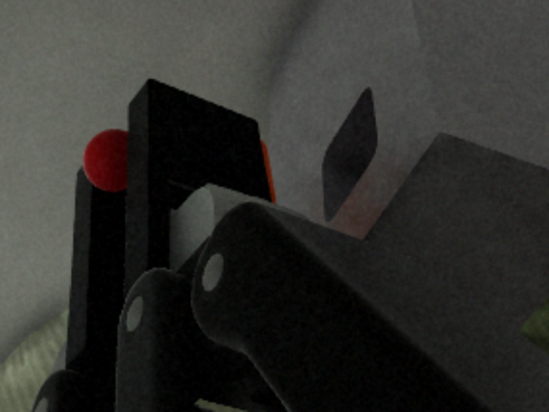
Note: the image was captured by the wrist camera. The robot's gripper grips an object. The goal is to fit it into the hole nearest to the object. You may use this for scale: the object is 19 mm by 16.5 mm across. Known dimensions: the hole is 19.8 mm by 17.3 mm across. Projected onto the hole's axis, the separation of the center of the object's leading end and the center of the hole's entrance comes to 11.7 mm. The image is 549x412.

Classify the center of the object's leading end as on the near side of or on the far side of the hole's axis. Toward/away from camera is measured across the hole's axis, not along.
Far side
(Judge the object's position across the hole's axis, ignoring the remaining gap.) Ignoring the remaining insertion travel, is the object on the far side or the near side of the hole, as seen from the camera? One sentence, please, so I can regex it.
It is on the far side.
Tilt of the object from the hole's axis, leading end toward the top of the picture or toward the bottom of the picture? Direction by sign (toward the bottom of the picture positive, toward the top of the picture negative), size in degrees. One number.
+1
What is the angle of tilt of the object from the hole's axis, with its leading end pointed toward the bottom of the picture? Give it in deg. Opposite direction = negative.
+1
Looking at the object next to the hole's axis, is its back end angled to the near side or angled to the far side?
Near side
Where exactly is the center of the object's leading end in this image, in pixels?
[248, 204]
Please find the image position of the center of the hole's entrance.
[348, 154]
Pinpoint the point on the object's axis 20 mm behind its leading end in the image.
[146, 170]
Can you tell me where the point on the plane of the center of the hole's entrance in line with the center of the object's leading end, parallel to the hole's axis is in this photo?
[310, 224]
